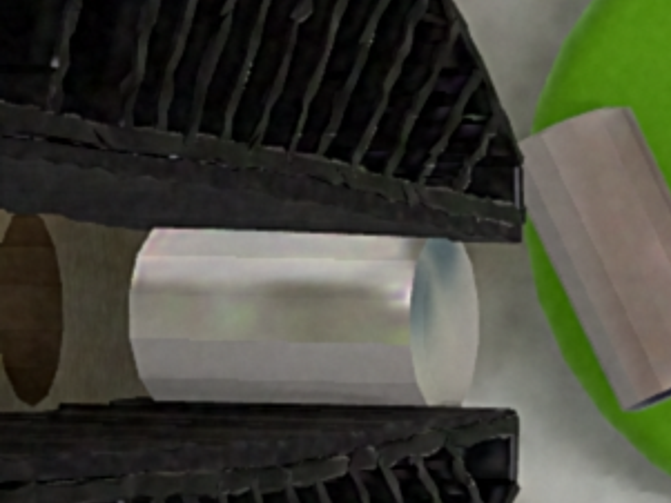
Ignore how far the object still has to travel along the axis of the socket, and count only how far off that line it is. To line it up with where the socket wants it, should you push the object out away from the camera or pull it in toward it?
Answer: Push out
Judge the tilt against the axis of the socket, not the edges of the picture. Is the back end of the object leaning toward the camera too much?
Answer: Yes
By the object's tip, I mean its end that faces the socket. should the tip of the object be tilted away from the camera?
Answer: no
